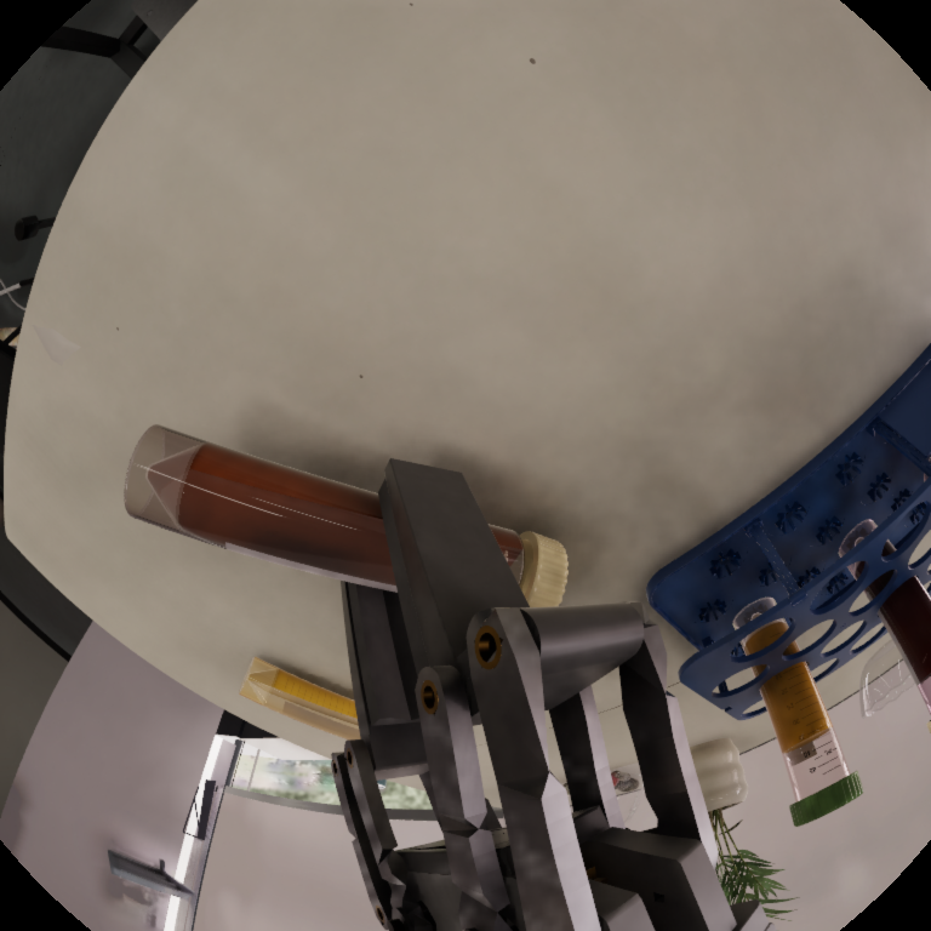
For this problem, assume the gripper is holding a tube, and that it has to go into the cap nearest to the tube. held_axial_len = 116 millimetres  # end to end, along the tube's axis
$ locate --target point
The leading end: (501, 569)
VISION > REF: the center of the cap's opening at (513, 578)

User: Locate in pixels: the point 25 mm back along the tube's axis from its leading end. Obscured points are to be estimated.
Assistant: (433, 554)

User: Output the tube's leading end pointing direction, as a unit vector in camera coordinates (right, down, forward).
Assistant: [0.88, 0.29, 0.38]

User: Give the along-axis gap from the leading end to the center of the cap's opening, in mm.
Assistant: 4.9

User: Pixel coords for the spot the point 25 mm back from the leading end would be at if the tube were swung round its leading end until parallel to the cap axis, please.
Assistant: (431, 546)

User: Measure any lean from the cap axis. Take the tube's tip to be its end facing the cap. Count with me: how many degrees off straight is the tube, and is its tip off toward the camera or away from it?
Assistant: 11.3 degrees, away from the camera.

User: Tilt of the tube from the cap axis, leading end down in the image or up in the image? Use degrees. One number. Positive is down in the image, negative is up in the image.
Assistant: -5.4

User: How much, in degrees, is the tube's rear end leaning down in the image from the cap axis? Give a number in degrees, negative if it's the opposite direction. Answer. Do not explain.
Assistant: 5.4

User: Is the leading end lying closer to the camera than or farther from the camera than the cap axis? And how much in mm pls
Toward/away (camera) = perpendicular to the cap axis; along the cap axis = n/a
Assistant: 0.4 mm farther
